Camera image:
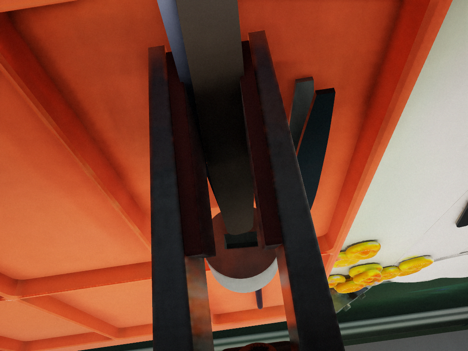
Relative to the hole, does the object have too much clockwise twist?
No.

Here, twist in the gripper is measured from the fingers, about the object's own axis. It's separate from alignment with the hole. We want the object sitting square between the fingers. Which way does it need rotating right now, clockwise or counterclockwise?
It needs rotating clockwise, by 6°.
